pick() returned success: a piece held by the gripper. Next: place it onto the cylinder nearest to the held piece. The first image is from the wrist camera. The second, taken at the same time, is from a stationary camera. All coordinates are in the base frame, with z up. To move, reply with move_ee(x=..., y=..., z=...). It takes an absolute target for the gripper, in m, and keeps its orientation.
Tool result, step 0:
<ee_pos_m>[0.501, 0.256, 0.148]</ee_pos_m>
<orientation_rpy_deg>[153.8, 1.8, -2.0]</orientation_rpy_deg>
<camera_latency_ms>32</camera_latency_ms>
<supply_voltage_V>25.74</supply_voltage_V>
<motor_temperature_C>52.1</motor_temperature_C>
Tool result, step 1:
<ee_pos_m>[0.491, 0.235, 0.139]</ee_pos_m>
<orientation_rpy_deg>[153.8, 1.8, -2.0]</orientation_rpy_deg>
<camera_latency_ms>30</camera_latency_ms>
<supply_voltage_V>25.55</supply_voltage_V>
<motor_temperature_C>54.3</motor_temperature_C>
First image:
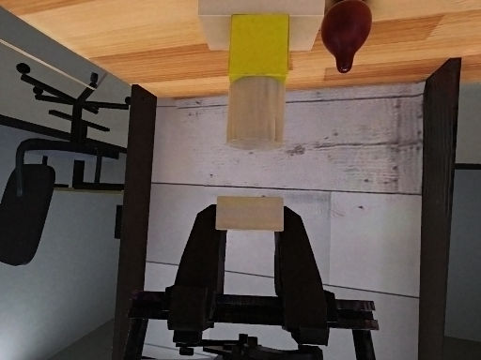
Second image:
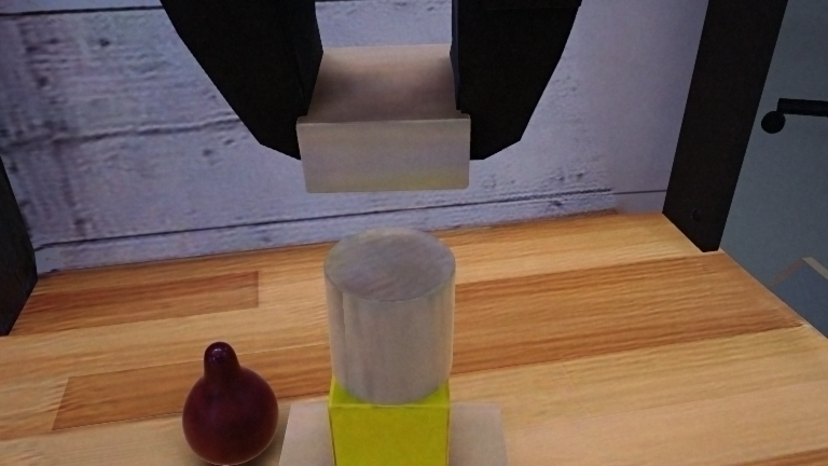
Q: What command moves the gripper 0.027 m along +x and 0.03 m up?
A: move_ee(x=0.518, y=0.235, z=0.169)
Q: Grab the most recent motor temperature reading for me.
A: 54.3 C
